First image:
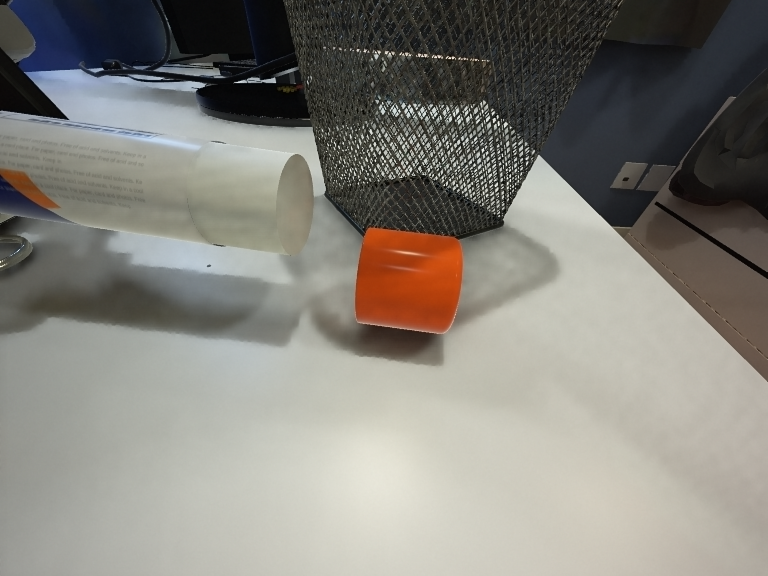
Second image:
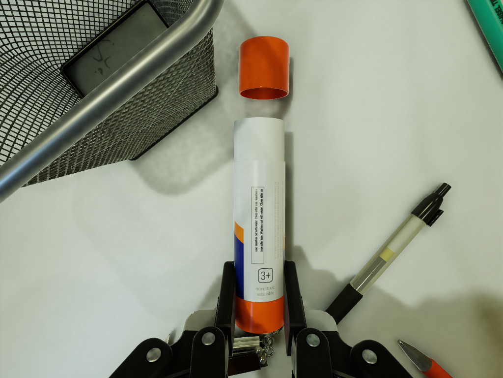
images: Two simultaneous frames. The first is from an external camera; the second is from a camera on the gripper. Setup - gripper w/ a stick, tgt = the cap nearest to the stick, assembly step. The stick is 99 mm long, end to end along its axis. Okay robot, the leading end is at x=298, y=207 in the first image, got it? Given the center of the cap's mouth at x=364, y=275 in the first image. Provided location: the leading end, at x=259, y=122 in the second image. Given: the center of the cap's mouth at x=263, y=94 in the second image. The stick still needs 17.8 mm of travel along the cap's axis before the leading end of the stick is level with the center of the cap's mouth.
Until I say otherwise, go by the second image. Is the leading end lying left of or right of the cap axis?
Left
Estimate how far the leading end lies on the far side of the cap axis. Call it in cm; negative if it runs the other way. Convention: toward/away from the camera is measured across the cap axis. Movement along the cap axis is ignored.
-1.77
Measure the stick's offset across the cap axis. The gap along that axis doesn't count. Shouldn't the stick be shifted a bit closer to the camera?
No
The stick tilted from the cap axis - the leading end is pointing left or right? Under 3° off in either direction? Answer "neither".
neither
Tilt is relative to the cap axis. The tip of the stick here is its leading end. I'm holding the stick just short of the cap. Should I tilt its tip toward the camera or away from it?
Toward the camera.
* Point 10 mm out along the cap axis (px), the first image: x=330, y=271
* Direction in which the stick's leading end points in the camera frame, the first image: [0.99, 0.15, -0.03]
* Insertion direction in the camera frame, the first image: [0.99, 0.13, -0.06]
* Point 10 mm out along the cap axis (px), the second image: x=263, y=112
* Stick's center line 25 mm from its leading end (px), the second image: x=259, y=173
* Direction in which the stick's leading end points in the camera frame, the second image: [0.00, -1.00, -0.05]
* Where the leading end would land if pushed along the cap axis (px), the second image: x=259, y=85
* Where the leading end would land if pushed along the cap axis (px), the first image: x=366, y=215
